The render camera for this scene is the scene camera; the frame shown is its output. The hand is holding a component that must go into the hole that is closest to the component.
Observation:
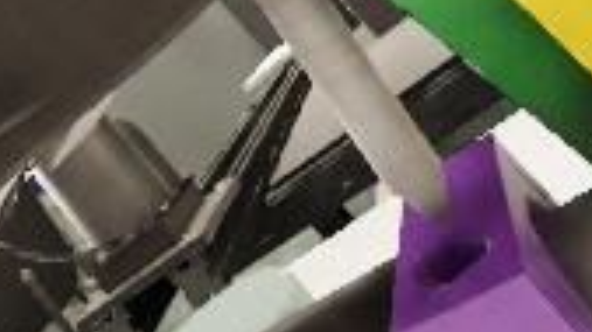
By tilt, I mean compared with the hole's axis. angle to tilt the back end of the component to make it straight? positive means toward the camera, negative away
-14°
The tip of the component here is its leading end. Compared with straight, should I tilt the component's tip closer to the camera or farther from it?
Closer to the camera.
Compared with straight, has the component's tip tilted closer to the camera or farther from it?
Farther from the camera.
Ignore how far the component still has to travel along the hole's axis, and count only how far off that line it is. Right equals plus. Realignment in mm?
-2.1 mm
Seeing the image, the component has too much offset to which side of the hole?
The right
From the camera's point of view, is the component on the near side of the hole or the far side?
The far side.
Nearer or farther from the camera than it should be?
farther
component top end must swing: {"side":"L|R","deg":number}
{"side":"L","deg":7}
